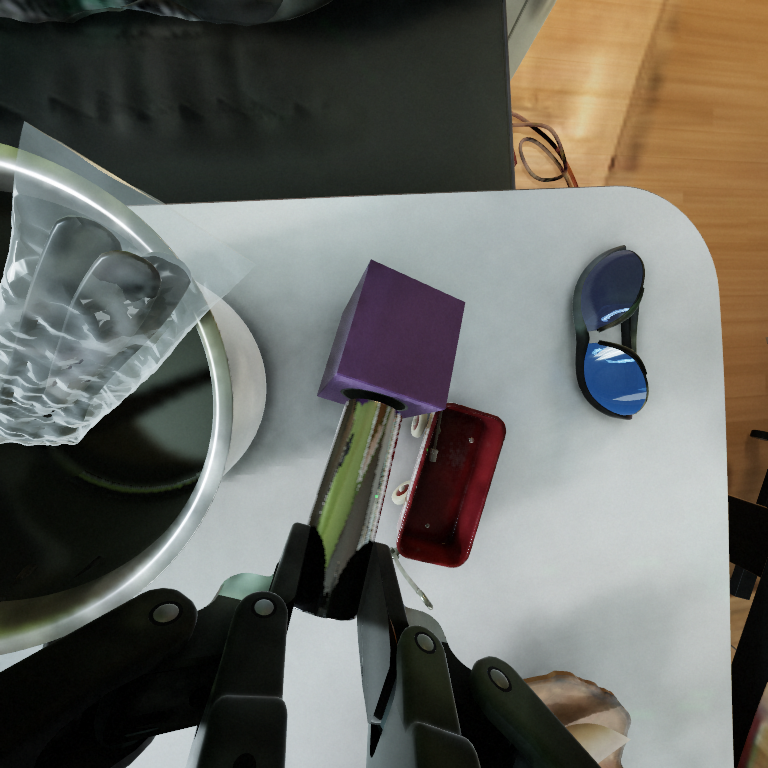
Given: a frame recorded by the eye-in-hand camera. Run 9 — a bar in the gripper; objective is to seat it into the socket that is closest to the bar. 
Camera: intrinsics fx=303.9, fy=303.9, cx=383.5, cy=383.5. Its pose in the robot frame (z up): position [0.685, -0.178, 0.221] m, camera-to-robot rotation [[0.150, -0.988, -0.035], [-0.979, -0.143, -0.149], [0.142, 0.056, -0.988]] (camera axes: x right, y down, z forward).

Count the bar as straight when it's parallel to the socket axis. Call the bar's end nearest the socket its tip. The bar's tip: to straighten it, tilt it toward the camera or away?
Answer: Toward, by 10°.
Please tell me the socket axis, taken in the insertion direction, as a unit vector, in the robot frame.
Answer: [0.95, -0.14, -0.29]
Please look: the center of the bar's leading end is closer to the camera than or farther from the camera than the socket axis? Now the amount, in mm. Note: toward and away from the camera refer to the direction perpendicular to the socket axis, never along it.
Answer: Unclear from this view: probably between 14.0 mm closer and 4.0 mm closer. A closer look or another angle would help.
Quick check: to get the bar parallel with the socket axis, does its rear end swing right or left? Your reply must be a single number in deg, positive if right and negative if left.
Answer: 1
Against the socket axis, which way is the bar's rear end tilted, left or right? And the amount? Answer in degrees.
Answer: left, 1 degree
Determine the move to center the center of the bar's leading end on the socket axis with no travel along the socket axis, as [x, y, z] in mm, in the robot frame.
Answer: [-1.8, 0.5, -6.1]
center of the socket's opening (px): (374, 400)
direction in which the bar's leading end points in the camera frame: [0.24, -0.87, 0.43]
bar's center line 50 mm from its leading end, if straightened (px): (345, 522)
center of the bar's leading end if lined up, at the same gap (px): (370, 413)
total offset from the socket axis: 6.4 mm
